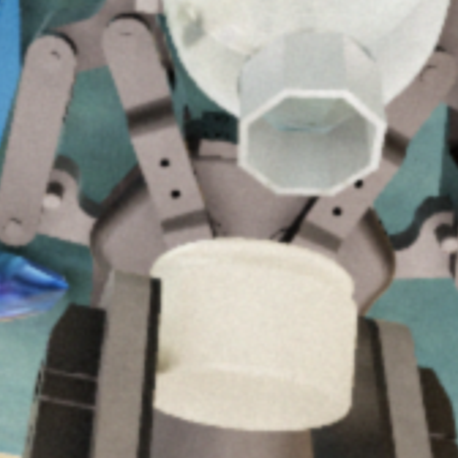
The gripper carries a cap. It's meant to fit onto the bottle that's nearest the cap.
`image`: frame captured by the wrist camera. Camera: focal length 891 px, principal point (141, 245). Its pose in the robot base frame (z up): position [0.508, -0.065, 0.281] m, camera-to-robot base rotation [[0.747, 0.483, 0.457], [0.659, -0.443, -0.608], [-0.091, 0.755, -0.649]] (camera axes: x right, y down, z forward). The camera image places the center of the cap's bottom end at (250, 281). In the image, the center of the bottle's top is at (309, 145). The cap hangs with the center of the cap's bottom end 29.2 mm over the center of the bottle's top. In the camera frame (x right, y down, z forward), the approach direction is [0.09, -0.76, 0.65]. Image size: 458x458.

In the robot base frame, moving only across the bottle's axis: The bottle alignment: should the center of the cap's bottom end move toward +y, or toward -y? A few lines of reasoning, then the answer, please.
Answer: Move to the right ≈ 9.6 mm, along [0.66, 0.75, 0.00]
Move further from the camera ≈ -0.2 mm, along [0.75, -0.66, 0.00]
y: 9.6 × 0.75 + -0.2 × -0.66 = 7.3 mm
Answer: +y
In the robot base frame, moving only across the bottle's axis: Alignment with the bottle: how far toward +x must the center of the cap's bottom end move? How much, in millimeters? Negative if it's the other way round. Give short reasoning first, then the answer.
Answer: Move to the right ≈ 9.6 mm, along [0.66, 0.75, 0.00]
Move further from the camera ≈ -0.2 mm, along [0.75, -0.66, 0.00]
x: 9.6 × 0.66 + -0.2 × 0.75 = 6.2 mm
Answer: 6.2
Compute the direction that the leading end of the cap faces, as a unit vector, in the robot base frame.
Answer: [-0.15, 0.22, -0.96]
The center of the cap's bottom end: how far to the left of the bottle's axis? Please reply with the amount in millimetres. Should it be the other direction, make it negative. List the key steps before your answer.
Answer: Leading end at (250, 281), bottle at (309, 145)
Gap along the axis ≈ 29.2 mm
Pushed straight on, it lands at (252, 148)
Its miss has a component of 57.5 px to the left
Scale that way ≈ 5.96 px/mm
Offset = 57.5 / 5.96 = 9.6 mm
Answer: 9.6
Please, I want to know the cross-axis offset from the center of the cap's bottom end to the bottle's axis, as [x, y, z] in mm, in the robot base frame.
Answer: [6.2, 7.4, 0.0]
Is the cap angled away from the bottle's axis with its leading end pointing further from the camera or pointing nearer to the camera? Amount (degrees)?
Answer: nearer, 15°
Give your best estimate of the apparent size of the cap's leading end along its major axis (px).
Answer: 203 px
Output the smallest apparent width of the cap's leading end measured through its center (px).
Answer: 80 px
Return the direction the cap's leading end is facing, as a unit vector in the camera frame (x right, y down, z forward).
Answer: [0.12, -0.90, 0.42]
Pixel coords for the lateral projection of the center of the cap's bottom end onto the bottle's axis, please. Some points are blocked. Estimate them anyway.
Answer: (316, 280)
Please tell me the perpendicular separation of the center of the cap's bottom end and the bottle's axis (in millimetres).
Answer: 9.6 mm
